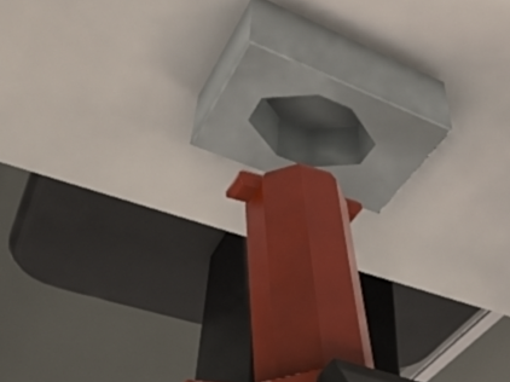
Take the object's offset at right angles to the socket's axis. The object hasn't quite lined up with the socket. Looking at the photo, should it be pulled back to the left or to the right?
It should be pulled back to the right.
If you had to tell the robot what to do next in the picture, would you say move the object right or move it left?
I'd say move it right.
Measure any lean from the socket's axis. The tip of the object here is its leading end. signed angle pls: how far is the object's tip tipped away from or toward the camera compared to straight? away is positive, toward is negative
-3°
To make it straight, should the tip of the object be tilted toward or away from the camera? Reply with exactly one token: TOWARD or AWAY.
AWAY
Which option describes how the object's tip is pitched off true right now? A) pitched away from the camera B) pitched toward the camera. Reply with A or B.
B
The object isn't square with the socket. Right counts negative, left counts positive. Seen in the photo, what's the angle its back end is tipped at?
-6°
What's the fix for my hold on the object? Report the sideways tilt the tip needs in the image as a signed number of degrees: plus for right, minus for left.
6°
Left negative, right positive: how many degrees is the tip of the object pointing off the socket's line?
-6°
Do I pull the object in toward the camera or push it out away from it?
Push it out away from the camera, 9.8 mm.
